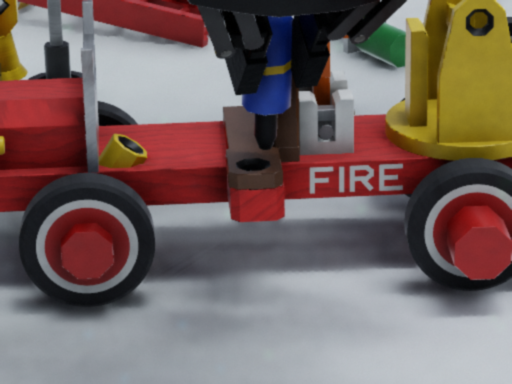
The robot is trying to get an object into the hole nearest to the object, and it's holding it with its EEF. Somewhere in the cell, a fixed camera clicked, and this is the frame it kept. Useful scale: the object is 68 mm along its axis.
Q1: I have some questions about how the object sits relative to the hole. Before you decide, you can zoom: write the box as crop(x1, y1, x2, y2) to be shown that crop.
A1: crop(220, 60, 340, 180)
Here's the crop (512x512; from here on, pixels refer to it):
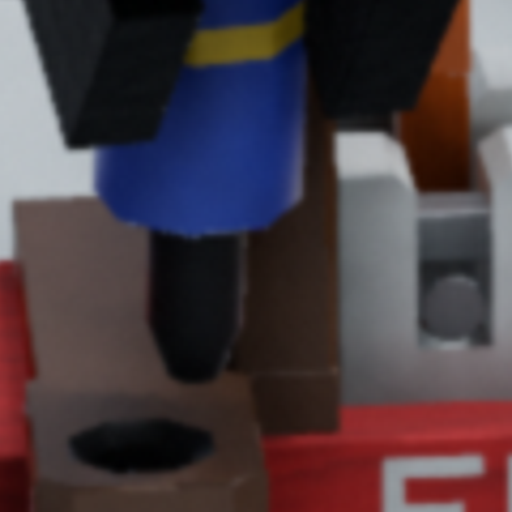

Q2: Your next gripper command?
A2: Tilt the object's top 2° to the left and 3° further from the camera, pivoting on its bottom. Shift the object 4.4 mm to the left and 4.9 mm nearer to the camera. Then push it straight in.

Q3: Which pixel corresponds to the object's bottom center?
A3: (193, 375)

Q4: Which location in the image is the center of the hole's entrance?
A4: (141, 446)

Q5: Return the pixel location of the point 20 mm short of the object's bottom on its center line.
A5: (198, 151)

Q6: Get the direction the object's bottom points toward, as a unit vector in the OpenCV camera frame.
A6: [-0.02, 0.90, 0.43]

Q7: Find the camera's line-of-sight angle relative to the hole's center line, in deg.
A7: 68°

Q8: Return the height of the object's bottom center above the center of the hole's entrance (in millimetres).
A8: 4.4 mm
